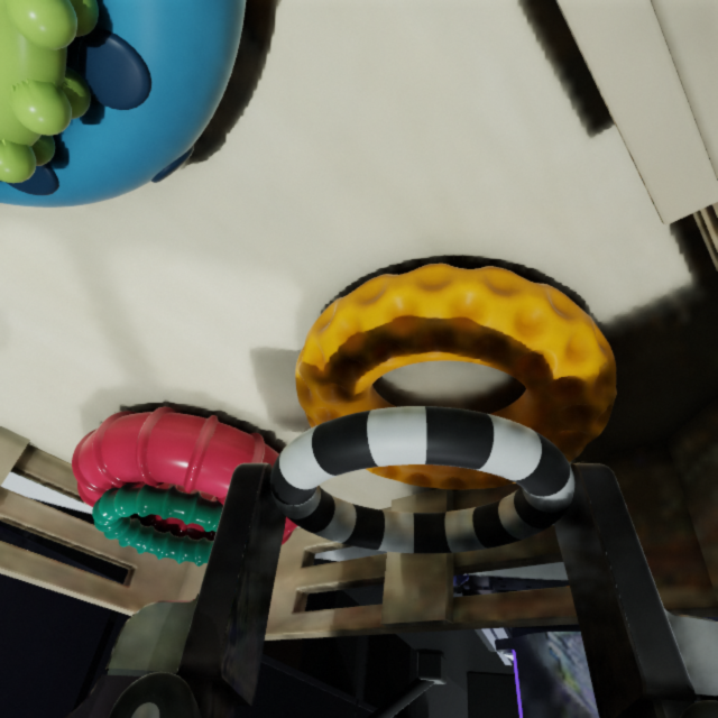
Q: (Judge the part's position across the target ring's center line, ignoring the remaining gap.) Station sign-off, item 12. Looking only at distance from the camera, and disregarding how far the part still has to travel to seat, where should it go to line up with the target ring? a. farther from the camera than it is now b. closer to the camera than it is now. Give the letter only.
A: a

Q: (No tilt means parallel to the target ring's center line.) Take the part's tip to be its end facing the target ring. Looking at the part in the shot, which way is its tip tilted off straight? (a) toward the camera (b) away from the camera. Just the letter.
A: a

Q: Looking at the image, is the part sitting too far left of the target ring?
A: Yes

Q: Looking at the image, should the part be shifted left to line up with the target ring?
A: No

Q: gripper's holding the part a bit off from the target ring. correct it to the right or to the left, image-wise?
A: to the right

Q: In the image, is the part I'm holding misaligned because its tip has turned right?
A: No

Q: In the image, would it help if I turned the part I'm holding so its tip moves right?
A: Yes

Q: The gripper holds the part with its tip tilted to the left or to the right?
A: The tip is tilted to the left.
